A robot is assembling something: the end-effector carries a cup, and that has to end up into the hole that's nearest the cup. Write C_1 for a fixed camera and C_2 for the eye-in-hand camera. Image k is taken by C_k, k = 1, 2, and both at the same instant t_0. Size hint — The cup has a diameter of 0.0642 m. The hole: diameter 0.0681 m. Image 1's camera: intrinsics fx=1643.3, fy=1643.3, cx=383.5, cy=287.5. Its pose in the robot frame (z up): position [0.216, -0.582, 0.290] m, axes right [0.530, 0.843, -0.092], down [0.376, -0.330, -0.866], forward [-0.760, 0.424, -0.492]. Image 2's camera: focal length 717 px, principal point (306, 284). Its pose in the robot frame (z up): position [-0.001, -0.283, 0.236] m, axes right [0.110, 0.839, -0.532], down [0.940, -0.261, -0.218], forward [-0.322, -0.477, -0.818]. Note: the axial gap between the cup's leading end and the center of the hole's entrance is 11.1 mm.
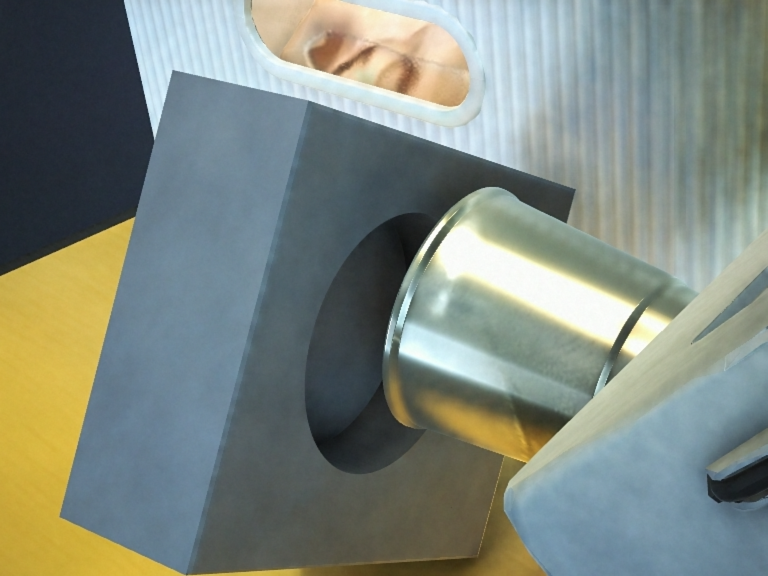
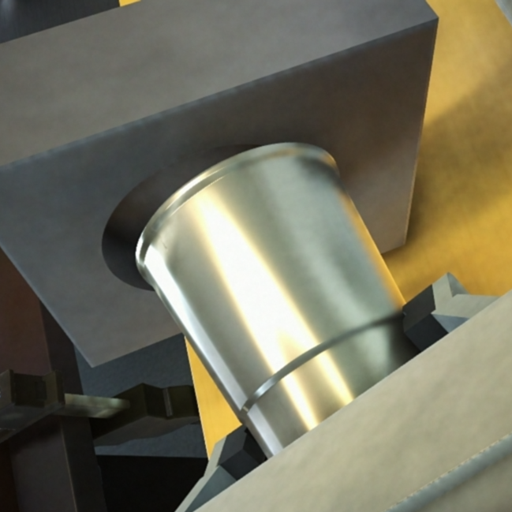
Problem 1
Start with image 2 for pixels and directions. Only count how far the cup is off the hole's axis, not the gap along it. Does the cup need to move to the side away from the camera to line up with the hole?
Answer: Yes
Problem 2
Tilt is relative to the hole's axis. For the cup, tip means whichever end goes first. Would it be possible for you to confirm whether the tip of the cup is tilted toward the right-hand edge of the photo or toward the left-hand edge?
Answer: It is tilted toward the left-hand edge.
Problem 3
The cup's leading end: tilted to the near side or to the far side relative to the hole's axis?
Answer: near side
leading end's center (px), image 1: (455, 307)
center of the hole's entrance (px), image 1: (391, 344)
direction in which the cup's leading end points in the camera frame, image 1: [-0.81, -0.34, 0.48]
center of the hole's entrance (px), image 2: (211, 225)
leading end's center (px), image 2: (240, 220)
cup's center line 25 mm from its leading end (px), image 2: (280, 289)
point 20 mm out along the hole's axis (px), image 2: (234, 275)
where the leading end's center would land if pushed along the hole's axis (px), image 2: (226, 192)
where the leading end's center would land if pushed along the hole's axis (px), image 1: (419, 297)
